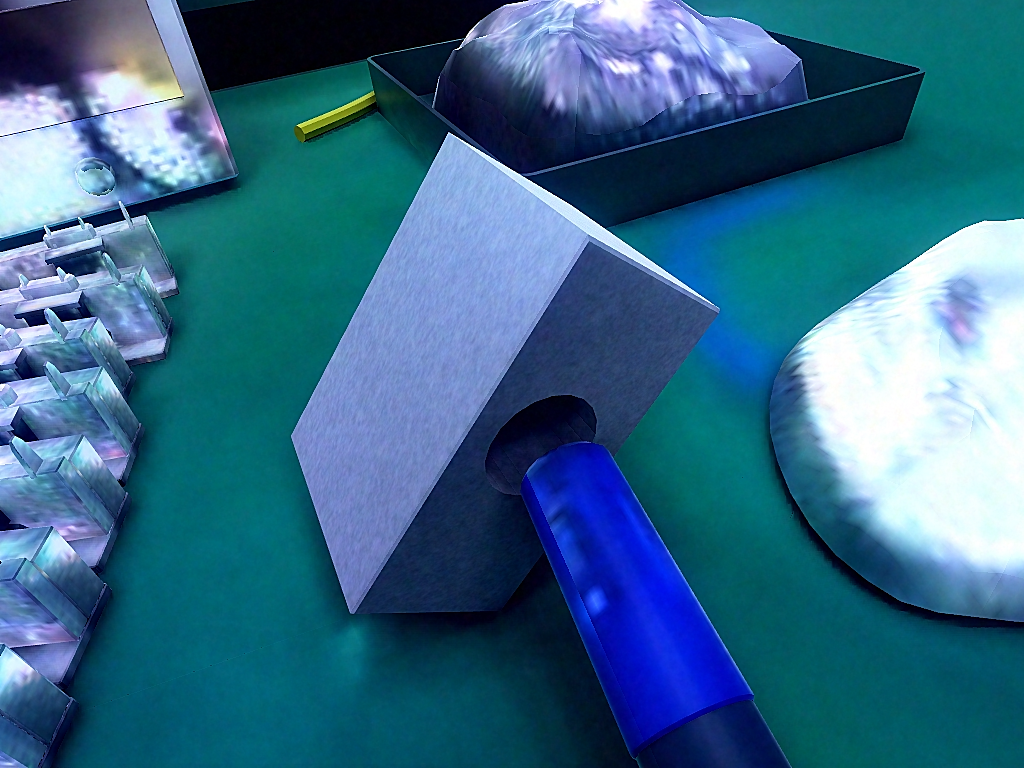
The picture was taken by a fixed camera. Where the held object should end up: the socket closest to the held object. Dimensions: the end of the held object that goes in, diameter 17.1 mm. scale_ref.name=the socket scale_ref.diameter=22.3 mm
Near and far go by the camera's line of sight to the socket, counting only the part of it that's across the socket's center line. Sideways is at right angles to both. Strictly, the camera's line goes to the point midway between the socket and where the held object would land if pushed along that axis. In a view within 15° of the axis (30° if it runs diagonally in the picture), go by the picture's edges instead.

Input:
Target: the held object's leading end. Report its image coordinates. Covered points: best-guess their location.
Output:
[563, 469]

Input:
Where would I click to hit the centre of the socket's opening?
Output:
[542, 447]

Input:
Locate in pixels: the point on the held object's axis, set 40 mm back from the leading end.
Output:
[684, 710]

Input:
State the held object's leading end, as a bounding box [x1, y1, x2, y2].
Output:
[517, 437, 607, 499]

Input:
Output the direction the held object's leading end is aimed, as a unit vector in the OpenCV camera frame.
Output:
[-0.34, -0.69, 0.63]

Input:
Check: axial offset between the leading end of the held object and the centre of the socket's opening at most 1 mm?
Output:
no

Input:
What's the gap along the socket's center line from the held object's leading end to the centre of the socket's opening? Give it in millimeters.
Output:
6.6 mm

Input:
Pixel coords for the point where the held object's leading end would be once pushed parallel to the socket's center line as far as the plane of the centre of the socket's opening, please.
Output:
[544, 445]

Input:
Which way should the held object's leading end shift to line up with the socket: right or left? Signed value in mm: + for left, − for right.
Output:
+0.4

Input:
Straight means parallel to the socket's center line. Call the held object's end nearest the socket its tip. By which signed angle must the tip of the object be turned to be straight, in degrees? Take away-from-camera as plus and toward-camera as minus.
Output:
+4.5°

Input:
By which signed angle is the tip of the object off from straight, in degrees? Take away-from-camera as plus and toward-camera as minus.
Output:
-4.5°

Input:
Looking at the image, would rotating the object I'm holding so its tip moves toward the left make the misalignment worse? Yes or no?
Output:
No

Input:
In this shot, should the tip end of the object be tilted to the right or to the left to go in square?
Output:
It should be tilted to the left.

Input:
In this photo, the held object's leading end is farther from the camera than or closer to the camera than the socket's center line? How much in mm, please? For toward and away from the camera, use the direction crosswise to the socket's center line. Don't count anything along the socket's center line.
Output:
closer, 0.1 mm

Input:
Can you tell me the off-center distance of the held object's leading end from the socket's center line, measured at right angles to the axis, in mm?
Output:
0.4 mm
